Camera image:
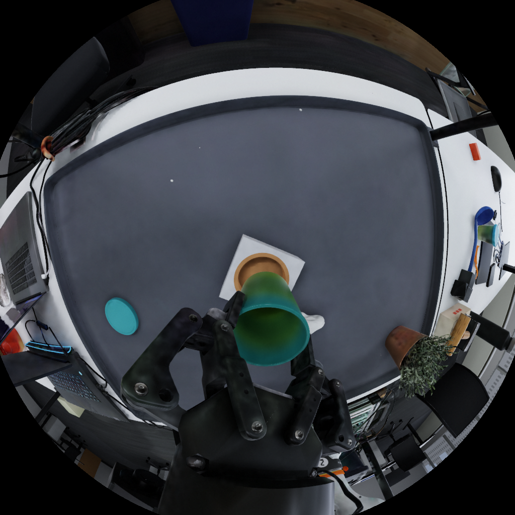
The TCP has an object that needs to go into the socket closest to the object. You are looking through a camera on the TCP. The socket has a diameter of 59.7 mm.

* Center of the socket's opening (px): x=261, y=280
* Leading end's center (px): x=265, y=292
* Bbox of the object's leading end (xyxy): [242, 270, 288, 311]
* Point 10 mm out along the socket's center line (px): x=262, y=283
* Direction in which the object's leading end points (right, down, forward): [0.02, -0.31, 0.95]
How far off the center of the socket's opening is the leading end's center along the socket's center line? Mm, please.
Can't tell exactly from this far: probably 11 to 35 mm. A closer look would help.
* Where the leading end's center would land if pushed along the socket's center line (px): x=262, y=283
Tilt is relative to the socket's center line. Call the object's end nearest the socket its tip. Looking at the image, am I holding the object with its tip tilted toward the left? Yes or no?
No
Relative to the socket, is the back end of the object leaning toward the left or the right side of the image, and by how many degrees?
Toward the left side, 7 degrees
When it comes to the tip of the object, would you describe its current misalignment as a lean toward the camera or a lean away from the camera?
Toward
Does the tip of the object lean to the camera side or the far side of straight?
It leans to the camera side, by 5°.
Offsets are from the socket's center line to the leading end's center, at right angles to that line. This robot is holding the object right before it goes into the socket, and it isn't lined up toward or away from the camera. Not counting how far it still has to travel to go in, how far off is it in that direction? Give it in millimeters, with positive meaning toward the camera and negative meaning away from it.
-5 mm
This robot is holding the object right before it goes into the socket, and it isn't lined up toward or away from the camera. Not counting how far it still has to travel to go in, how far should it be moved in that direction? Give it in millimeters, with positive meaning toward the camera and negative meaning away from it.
+5 mm
